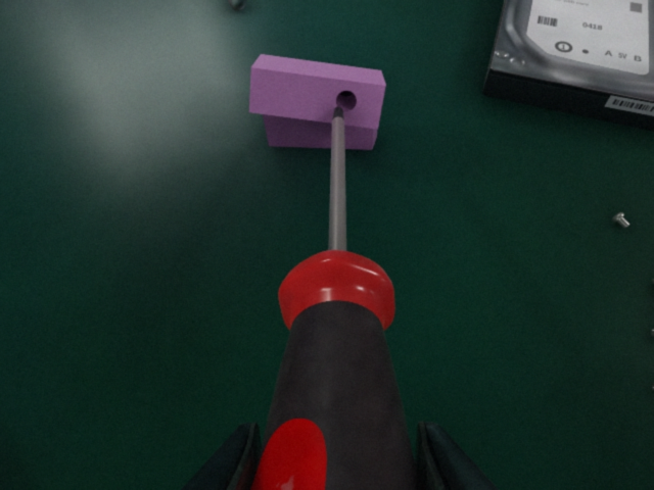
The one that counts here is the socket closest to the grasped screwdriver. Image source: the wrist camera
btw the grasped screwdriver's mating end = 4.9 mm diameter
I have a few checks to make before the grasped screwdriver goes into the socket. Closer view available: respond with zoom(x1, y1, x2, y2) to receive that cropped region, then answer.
zoom(280, 40, 390, 150)
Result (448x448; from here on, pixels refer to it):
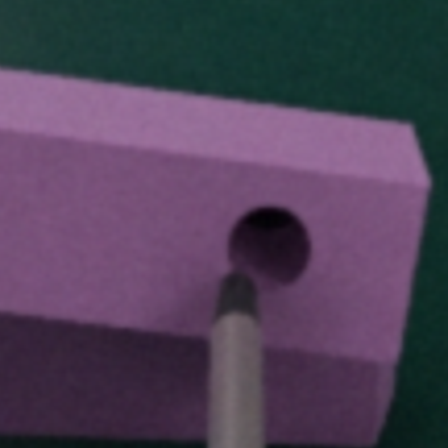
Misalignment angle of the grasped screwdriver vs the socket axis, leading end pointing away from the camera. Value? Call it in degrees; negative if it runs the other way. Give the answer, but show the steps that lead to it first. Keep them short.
If it were straight, the grasped screwdriver would be seen about 15° from end-on
It's seen about 23° from end-on
Its back end leans 23 - 15 = 8° away from the camera, so its leading end points towards the camera
Answer: -8
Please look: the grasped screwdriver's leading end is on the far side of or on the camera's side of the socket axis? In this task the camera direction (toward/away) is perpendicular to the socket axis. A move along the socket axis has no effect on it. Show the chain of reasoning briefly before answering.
Leading end at [236, 276], socket at [269, 248]
Gap along the axis ≈ 0.9 mm
Pushed straight in, it lands at [236, 274]
Its miss has a component of 25.0 px away from the camera
Scale that way ≈ 10.07 px/mm
Offset = 25.0 / 10.07 = 2.5 mm
Answer: far side
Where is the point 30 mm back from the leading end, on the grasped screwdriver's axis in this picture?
[233, 413]
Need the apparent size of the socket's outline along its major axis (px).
84 px
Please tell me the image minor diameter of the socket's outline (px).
83 px
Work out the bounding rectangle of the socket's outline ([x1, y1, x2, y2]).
[227, 206, 310, 289]
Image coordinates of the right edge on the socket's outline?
[311, 247]
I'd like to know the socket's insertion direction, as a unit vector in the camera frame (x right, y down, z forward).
[0.02, -0.51, 0.86]
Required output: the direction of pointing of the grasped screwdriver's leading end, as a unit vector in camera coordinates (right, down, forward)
[0.03, -0.62, 0.79]
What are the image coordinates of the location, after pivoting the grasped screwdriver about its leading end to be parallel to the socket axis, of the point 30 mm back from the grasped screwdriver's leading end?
[235, 372]
